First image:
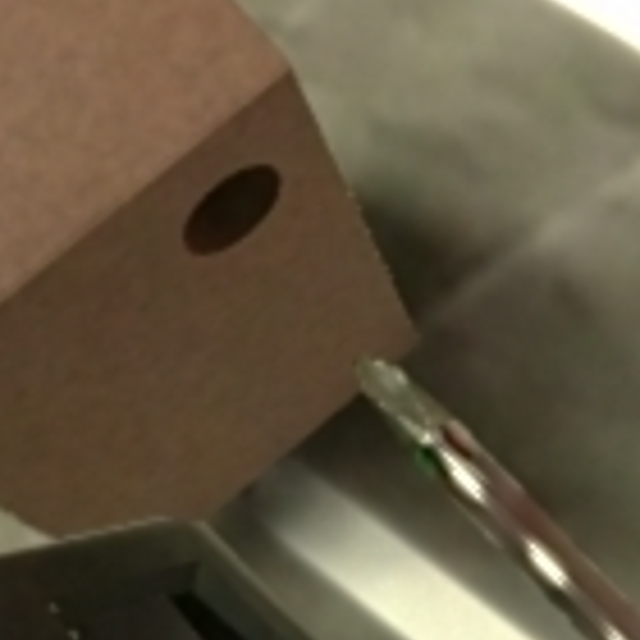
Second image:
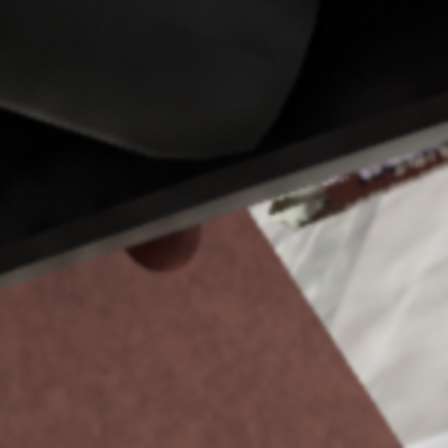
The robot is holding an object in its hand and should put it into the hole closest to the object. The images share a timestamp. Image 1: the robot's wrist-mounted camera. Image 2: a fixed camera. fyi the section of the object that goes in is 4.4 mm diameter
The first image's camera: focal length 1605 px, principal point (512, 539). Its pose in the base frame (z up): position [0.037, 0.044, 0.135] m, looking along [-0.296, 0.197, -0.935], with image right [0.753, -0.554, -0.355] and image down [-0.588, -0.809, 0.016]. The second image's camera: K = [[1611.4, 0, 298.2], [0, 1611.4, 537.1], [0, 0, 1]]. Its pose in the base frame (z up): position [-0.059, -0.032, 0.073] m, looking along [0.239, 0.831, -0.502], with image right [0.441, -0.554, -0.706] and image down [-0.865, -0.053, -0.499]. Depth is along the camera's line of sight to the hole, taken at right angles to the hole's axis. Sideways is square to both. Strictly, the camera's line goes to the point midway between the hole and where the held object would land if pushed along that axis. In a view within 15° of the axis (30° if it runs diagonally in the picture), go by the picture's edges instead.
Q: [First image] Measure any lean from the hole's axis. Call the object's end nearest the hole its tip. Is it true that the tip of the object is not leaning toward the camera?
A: Yes
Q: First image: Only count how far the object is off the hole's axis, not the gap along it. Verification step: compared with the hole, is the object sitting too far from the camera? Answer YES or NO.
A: YES
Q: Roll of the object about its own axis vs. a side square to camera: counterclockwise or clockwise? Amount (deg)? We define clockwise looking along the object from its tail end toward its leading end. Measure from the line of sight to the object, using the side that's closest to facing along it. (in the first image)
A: Unclear from this view: somewhere between 26 deg clockwise and 13 deg counterclockwise. A closer look or another angle would help.
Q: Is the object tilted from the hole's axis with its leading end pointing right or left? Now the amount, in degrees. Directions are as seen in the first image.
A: left, 2 deg
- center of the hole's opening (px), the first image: (232, 210)
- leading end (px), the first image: (358, 358)
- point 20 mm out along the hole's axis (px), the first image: (385, 385)
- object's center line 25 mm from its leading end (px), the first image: (565, 577)
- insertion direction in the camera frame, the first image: [-0.64, -0.73, 0.23]
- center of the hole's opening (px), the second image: (157, 220)
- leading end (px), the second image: (273, 213)
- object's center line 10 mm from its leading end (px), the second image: (344, 182)
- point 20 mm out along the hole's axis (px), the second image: (283, 172)
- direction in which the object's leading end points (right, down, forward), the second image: [-0.60, 0.10, 0.79]
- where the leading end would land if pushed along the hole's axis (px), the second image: (176, 248)
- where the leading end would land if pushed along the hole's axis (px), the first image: (243, 226)
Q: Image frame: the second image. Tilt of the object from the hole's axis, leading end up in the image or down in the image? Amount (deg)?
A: down, 3 deg
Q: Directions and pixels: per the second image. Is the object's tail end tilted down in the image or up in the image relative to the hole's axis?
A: up
